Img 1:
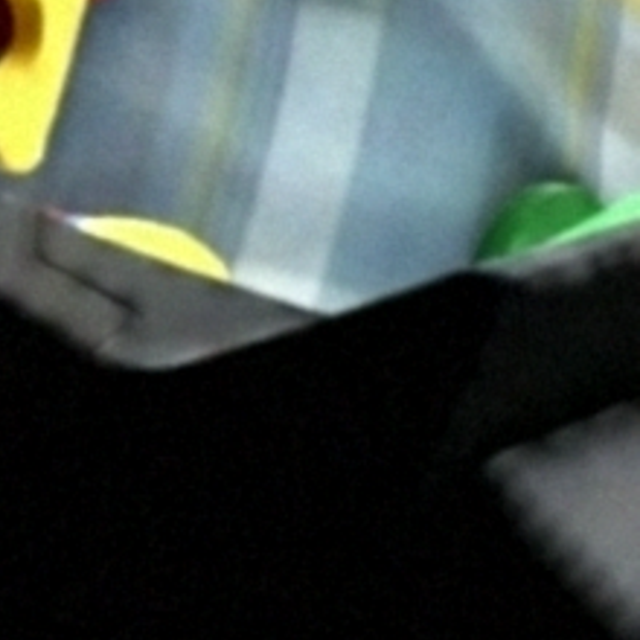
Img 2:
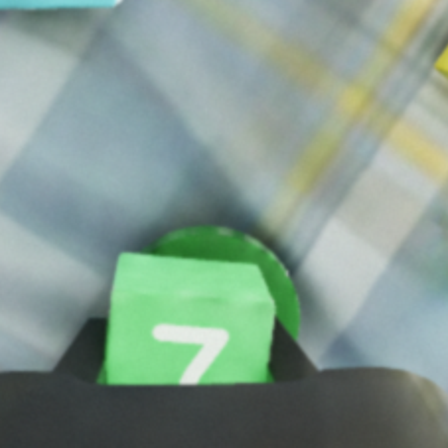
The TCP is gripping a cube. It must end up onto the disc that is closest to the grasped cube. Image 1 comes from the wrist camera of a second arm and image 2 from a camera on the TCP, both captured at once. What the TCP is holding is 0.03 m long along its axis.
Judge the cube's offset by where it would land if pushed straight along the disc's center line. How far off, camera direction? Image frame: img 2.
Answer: 6.0 mm too close to the camera.

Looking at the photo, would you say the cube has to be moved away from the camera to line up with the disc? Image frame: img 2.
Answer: Yes

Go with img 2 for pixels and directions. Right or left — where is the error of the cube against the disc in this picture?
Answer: Left

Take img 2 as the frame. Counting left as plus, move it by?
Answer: -5.4 mm

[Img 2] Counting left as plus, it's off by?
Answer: 5.4 mm

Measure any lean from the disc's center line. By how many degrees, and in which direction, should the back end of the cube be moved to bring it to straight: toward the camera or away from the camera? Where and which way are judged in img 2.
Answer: 4°, away from the camera

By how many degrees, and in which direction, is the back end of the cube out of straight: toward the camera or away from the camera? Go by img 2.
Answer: 4°, toward the camera

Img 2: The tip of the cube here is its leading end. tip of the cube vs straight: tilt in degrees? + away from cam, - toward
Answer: +4°
